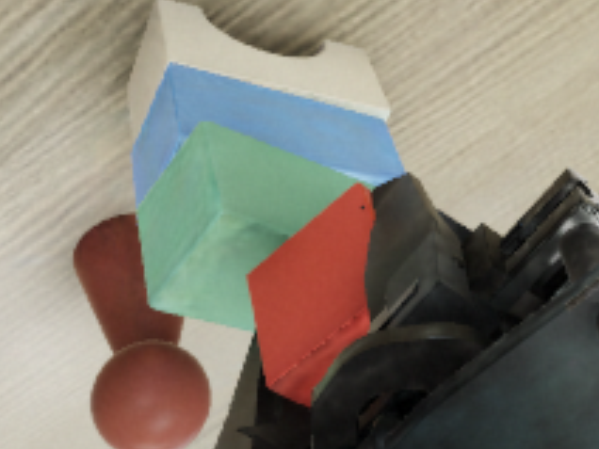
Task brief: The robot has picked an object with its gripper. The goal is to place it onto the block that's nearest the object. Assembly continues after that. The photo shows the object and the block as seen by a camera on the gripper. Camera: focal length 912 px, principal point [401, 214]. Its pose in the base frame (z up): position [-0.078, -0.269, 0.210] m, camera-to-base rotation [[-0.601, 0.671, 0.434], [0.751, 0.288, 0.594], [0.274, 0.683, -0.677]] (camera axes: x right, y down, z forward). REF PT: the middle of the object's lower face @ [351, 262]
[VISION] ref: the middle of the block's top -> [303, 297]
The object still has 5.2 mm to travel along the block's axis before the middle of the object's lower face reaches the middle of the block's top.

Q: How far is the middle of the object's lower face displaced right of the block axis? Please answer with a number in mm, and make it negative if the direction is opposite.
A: 11.3
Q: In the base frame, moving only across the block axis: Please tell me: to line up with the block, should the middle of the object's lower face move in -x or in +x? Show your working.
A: Move right ≈ -11.3 mm, along [-0.72, 0.69, 0.00]
Move away from the camera ≈ 12.3 mm, along [0.69, 0.72, 0.00]
x: -11.3 × -0.72 + 12.3 × 0.69 = 16.6 mm
Answer: +x
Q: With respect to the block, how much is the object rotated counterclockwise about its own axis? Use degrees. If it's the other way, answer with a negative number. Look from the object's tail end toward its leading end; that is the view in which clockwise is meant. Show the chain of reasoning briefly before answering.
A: Across its leading end, its midline runs from [299, 307] to [404, 214]
Matched to the block, that would run from [310, 313] to [393, 208]
So it's rolled about 11° clockwise
Answer: -11
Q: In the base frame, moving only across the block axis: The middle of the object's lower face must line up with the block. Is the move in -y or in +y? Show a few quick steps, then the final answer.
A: Move right ≈ -11.3 mm, along [-0.72, 0.69, 0.00]
Move away from the camera ≈ 12.3 mm, along [0.69, 0.72, 0.00]
y: -11.3 × 0.69 + 12.3 × 0.72 = 1.1 mm
Answer: +y
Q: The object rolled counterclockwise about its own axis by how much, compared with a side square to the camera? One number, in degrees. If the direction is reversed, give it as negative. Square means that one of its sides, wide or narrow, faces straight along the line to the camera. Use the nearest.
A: 30
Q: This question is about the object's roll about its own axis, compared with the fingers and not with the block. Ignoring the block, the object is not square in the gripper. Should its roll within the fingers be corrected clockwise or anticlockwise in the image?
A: Anticlockwise
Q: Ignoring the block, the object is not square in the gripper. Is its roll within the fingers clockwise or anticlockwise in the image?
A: Clockwise
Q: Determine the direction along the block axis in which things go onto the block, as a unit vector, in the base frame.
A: [0.00, 0.00, -1.00]
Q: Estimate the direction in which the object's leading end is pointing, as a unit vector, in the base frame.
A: [0.08, 0.09, -0.99]
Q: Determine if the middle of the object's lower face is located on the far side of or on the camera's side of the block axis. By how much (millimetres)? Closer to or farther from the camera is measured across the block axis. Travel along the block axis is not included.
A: 12.3 mm to the camera's side
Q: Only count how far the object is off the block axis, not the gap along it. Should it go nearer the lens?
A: No
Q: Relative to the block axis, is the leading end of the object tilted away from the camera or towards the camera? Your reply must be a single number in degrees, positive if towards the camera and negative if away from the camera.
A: -7
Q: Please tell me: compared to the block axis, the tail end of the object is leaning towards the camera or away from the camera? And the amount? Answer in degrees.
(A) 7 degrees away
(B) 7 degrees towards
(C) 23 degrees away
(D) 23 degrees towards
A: B
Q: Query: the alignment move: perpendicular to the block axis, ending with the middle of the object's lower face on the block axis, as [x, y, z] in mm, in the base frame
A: [16.7, 1.1, 0.0]
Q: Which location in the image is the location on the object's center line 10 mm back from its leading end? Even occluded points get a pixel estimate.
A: [362, 295]
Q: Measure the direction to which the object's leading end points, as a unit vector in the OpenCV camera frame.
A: [-0.25, -0.59, 0.76]
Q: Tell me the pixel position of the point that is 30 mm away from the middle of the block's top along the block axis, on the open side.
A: [335, 415]
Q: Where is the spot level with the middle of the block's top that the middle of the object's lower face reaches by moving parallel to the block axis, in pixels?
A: [345, 243]
